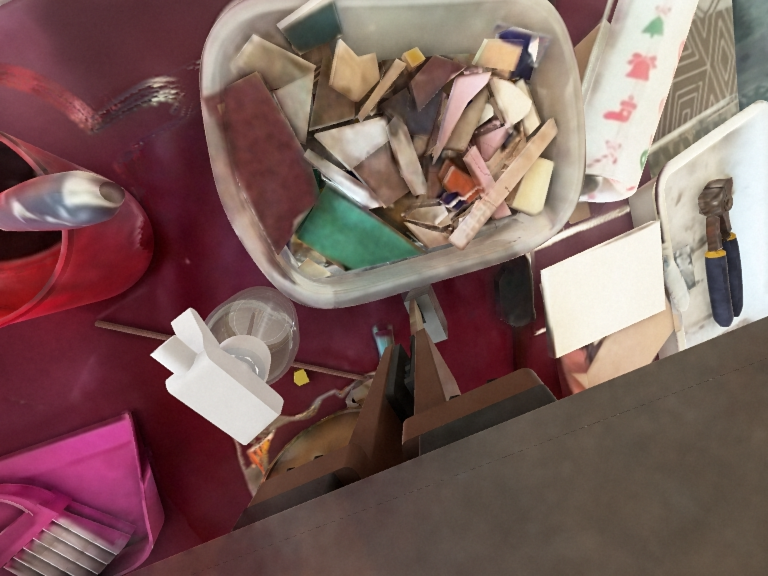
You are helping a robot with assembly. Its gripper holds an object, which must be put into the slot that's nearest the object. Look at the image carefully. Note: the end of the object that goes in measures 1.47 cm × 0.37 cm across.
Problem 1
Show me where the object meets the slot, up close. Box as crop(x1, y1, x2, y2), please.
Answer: crop(380, 260, 480, 360)
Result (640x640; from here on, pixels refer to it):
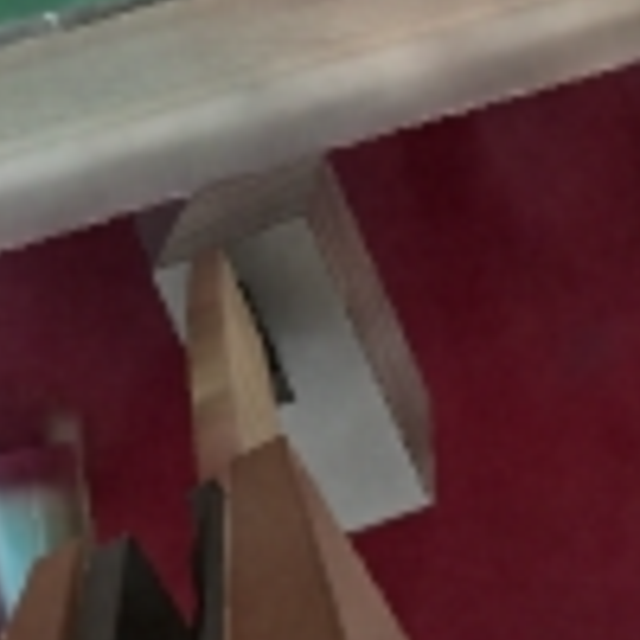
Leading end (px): (226, 299)
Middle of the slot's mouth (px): (252, 346)
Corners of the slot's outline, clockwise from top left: (209, 293), (243, 279), (296, 400), (261, 413)
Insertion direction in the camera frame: [0.20, -0.20, 0.96]
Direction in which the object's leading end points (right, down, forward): [0.08, -0.22, 0.97]
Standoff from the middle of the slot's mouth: 2.0 mm
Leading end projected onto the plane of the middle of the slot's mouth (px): (228, 294)
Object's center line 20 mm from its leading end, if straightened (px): (207, 350)
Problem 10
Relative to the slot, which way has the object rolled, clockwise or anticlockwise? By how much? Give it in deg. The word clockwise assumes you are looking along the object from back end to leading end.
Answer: 1° clockwise
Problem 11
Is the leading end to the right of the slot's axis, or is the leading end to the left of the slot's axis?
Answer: Left
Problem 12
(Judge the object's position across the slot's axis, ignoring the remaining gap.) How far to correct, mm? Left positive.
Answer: -4.5 mm
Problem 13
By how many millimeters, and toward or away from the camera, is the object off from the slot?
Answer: 5.0 mm toward the camera.
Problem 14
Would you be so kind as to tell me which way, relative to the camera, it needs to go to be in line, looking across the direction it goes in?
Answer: Away from the camera
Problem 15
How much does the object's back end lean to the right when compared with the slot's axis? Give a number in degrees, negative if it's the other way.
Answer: 7
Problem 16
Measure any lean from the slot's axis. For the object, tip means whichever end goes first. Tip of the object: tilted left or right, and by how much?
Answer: Left by 7°
